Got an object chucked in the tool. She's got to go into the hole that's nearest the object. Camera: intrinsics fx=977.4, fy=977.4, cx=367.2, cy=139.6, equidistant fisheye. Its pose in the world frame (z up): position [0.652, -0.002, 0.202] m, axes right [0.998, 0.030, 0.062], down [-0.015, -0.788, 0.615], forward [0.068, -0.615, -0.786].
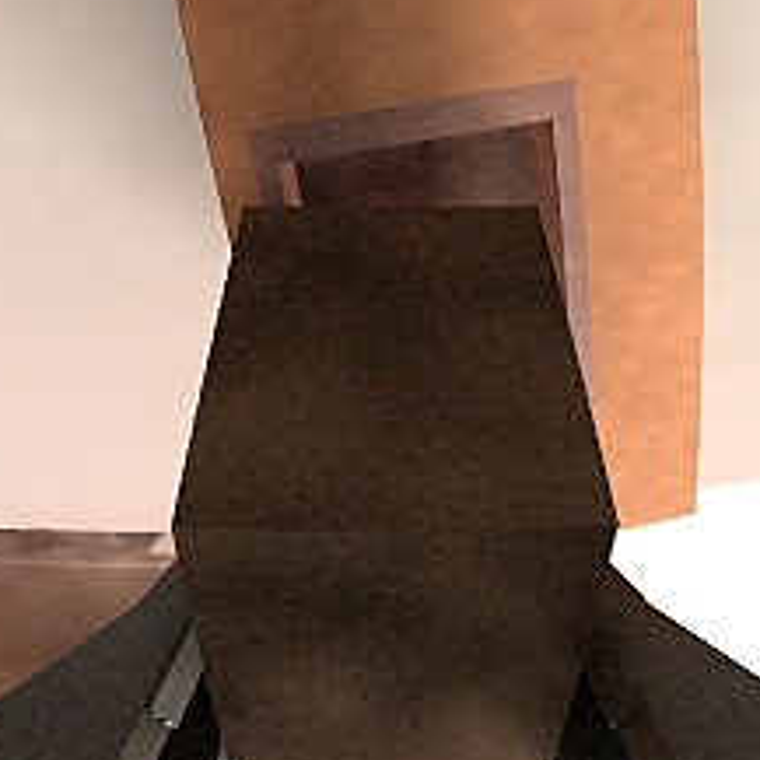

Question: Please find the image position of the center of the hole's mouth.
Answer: (443, 329)

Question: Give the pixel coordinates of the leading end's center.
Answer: (389, 385)

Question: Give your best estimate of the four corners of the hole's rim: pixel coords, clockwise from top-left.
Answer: (278, 164), (553, 119), (576, 459), (350, 498)

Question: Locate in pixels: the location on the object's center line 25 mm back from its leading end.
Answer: (390, 479)

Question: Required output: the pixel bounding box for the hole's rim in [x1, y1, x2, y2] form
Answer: [278, 119, 576, 498]

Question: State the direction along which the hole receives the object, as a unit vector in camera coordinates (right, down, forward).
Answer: [-0.06, -0.35, 0.94]

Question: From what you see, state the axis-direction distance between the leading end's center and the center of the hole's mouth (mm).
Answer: 10.2

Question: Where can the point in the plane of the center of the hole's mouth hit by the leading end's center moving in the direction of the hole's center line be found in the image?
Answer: (385, 356)

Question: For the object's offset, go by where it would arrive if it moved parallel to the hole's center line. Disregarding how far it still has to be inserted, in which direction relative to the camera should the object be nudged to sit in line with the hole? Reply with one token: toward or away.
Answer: toward

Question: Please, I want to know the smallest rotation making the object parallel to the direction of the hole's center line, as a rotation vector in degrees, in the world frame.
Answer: [-6, 4, -1]

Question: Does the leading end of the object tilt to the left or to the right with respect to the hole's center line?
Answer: right

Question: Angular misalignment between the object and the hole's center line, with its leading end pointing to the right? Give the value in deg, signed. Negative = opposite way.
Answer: 5

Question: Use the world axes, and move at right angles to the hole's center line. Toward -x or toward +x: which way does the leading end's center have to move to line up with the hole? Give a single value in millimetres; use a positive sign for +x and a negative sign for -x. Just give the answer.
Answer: 11.3

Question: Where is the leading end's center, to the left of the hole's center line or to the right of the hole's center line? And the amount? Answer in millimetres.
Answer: 12.2 mm left

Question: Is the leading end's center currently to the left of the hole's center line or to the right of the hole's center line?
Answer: left

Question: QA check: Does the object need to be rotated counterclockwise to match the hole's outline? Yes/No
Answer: Yes

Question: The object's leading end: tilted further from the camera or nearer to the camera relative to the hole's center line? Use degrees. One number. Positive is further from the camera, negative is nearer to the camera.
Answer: -5

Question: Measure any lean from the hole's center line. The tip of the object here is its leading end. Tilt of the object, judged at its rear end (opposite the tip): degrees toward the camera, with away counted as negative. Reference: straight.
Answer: -5°
